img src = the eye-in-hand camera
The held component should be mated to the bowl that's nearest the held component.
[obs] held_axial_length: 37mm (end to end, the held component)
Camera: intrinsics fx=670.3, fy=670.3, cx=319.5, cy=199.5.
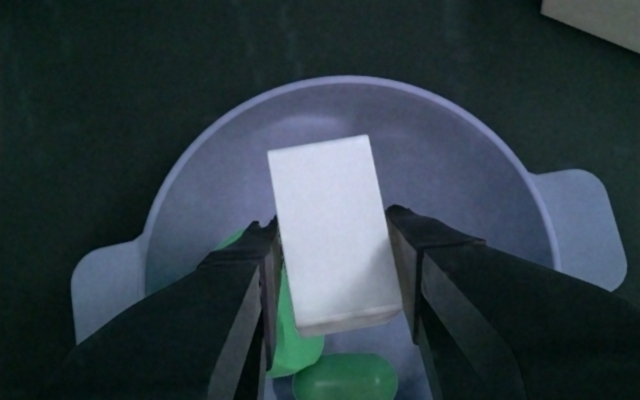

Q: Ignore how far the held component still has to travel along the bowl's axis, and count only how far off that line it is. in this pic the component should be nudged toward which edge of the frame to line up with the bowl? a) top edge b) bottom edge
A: a

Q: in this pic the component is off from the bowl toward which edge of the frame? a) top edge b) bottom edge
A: b

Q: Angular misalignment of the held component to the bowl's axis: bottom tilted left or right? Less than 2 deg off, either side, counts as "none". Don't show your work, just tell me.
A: none

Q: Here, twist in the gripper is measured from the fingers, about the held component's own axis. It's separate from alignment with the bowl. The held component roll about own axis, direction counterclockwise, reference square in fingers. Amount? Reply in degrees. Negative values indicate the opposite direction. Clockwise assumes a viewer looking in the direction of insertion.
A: 7

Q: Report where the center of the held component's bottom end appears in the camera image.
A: (330, 258)

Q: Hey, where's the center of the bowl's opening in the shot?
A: (350, 269)

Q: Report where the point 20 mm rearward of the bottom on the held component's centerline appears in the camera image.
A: (331, 242)

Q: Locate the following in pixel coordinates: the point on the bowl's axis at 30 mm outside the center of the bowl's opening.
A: (356, 248)

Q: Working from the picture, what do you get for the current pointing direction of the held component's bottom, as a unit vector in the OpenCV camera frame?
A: [0.00, 0.26, 0.97]

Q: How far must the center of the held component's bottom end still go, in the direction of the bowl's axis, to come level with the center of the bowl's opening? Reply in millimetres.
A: Can't tell exactly from nearly end-on: roughly 12 to 31 mm. A side view would settle it.

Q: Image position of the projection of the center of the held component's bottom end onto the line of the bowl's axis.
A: (354, 256)

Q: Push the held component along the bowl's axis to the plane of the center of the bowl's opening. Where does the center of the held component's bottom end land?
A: (328, 271)
